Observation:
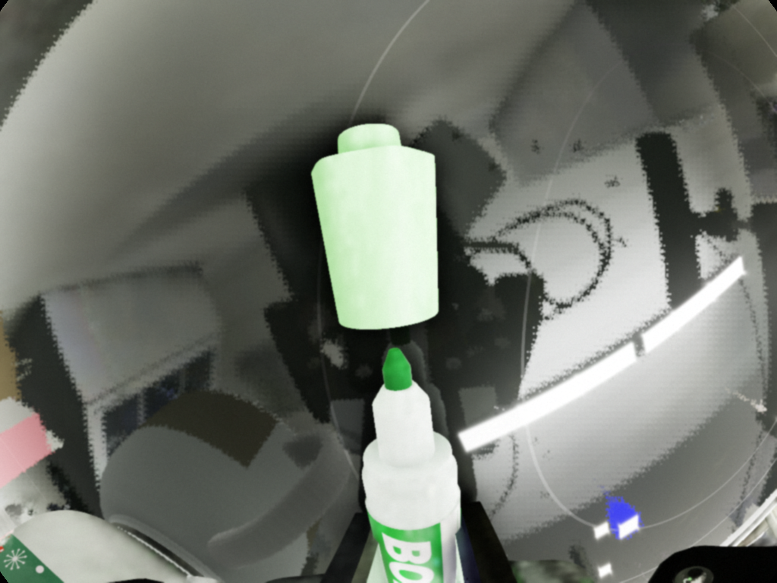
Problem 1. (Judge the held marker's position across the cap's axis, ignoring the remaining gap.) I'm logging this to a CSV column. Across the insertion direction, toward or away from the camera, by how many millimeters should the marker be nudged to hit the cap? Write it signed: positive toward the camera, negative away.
-1.6
